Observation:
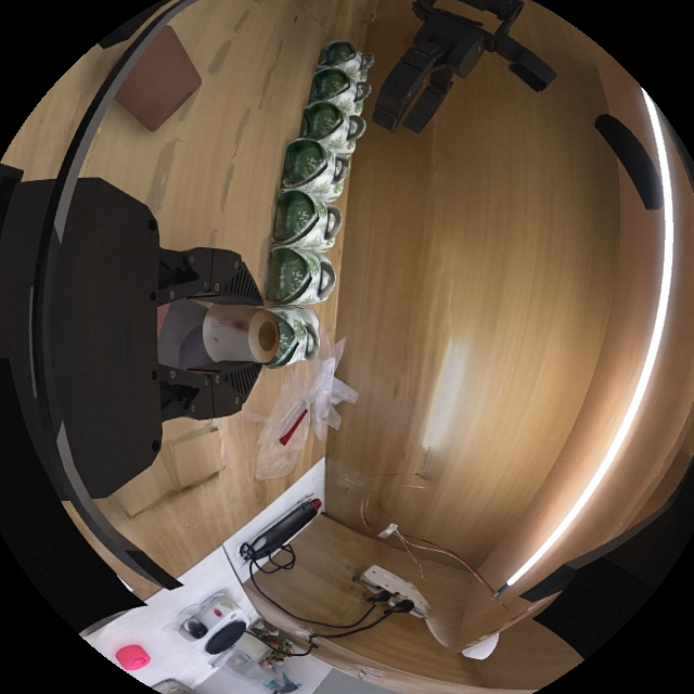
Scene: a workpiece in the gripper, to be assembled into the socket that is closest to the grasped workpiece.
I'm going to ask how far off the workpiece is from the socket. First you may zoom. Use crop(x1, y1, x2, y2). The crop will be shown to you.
crop(120, 220, 330, 430)
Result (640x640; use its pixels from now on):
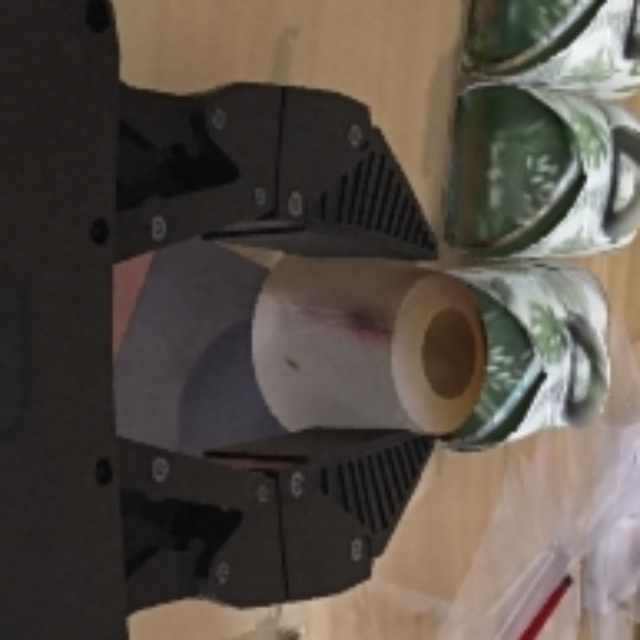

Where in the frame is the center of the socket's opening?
x=260, y=411

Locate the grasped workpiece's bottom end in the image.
x=322, y=340

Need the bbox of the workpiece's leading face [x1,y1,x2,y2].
[248, 240, 386, 439]

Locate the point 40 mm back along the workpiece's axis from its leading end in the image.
x=440, y=339

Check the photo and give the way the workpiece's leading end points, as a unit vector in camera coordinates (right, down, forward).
[-0.94, -0.03, 0.33]

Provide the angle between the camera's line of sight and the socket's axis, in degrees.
36°

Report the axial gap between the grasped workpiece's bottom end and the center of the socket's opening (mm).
21.4 mm

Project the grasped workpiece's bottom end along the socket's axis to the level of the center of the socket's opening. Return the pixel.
x=279, y=326

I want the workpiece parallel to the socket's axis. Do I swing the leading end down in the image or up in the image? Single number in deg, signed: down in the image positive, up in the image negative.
-13

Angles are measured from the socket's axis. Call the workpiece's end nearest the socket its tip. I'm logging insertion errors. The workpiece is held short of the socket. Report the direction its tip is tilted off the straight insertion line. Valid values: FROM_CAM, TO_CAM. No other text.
TO_CAM

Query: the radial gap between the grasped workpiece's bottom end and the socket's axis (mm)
25.0 mm
